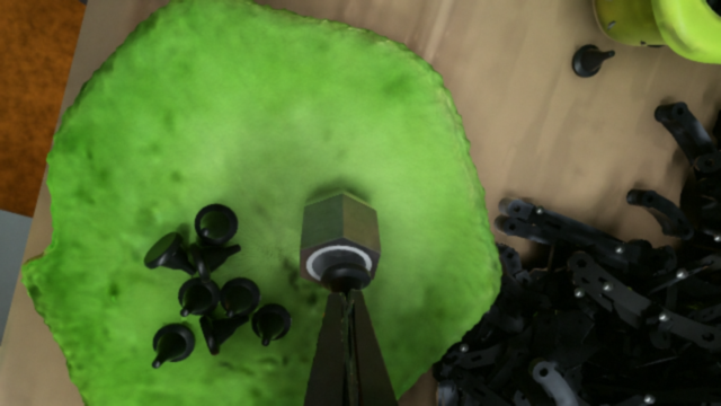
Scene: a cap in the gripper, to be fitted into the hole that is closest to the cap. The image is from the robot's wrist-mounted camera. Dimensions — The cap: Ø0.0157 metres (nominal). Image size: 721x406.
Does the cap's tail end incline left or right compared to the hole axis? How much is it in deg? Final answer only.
1 degree right
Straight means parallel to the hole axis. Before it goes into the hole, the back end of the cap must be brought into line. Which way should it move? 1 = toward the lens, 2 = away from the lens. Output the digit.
1
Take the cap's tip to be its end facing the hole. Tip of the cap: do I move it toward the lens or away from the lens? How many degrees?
Away from the lens, 5°
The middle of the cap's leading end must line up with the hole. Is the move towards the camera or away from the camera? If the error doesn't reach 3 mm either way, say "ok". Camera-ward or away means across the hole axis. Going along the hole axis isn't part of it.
ok
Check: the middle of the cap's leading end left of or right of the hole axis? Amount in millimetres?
2 mm right
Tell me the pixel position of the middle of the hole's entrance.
(339, 266)
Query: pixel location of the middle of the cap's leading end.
(345, 273)
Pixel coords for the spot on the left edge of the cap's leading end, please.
(320, 274)
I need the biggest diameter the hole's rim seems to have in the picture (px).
54
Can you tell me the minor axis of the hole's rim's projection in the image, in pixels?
32
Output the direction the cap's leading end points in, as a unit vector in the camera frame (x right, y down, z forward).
[-0.05, -0.76, 0.65]
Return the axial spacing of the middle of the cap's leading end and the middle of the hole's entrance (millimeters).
3
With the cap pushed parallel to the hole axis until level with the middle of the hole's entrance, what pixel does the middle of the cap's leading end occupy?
(345, 266)
